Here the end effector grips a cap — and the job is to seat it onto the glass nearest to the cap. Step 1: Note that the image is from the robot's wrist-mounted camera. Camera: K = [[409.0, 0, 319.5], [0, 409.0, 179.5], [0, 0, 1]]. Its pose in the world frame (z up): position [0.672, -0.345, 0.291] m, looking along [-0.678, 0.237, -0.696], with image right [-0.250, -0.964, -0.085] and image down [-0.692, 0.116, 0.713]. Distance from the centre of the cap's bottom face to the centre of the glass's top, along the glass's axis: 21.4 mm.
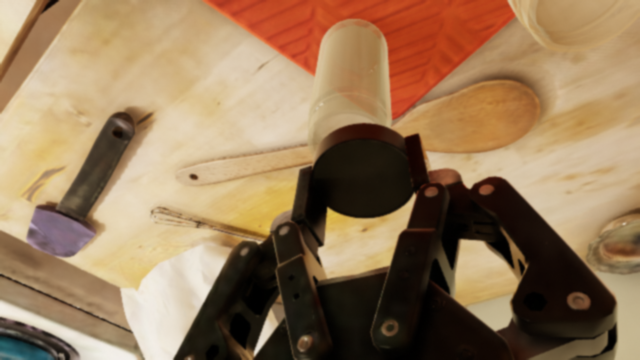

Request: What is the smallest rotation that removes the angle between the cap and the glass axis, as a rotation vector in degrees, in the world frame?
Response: [-1, -4, 0]

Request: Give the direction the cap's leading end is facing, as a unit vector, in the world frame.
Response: [-0.08, 0.01, -1.00]

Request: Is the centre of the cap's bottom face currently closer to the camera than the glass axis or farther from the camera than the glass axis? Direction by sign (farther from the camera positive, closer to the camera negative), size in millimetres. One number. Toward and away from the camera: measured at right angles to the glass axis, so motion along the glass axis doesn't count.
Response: -4.0

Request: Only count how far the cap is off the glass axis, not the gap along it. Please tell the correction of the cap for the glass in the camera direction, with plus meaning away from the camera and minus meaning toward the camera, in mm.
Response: +4.0 mm

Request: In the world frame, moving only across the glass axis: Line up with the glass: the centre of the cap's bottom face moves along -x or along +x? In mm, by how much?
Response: -x, 2.0 mm

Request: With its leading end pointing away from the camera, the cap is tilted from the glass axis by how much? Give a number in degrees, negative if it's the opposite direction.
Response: 4.5

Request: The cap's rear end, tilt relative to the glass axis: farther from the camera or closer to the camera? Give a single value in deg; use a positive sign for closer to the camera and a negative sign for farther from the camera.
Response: 4.5

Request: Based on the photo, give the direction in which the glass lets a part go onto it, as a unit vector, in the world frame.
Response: [0.00, 0.00, -1.00]

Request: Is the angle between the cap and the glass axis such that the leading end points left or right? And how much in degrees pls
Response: Right, 0.2°

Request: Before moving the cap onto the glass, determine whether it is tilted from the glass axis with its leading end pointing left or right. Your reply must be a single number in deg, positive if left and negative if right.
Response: -0.2

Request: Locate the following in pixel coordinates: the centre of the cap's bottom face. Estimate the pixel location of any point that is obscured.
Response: [363, 165]

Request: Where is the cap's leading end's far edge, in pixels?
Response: [361, 202]

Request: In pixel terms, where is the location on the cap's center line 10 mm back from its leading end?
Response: [363, 179]

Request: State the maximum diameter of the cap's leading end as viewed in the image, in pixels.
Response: 103 px

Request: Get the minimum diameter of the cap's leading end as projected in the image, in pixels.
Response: 79 px

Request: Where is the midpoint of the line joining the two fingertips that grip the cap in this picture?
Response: [363, 162]

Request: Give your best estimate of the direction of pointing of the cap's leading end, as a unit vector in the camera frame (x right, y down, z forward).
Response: [0.09, -0.66, 0.75]

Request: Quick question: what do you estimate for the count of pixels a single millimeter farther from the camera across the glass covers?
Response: 1.4

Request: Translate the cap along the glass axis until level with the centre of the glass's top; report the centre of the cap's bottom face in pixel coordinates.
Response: [364, 138]

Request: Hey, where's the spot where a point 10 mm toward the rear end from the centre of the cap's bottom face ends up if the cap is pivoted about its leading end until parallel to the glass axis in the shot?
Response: [363, 180]

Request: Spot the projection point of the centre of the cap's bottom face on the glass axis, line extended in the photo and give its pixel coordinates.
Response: [346, 171]
